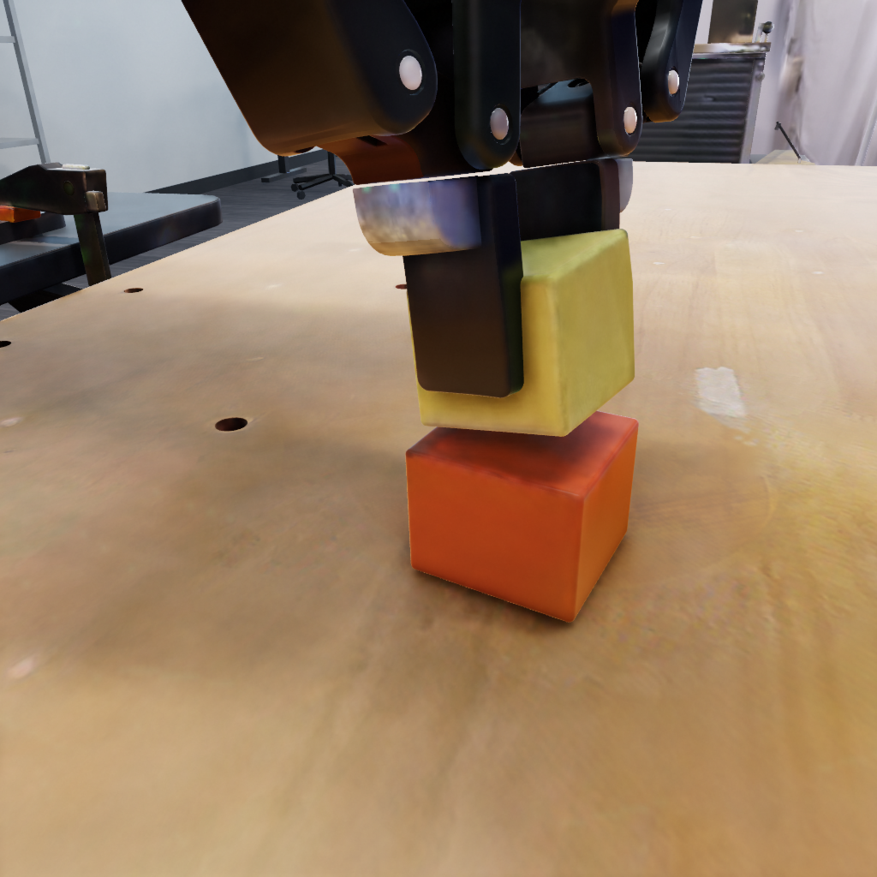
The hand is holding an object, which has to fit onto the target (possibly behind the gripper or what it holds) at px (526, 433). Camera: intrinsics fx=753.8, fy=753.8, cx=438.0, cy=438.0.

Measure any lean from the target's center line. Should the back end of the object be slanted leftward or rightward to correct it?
It should be slanted rightward.
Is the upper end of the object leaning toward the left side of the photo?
Yes
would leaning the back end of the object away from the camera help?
no
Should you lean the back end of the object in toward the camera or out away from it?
toward
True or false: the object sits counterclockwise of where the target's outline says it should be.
False.
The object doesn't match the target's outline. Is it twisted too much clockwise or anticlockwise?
clockwise
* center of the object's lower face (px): (529, 403)
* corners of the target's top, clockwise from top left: (400, 451), (484, 385), (642, 416), (582, 497)
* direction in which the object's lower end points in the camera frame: [0.21, 0.91, 0.35]
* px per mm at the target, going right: 4.9
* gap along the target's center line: 6.4 mm
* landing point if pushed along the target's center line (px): (528, 432)
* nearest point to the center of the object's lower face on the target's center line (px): (527, 404)
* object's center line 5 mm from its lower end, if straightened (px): (530, 380)
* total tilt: 13 deg
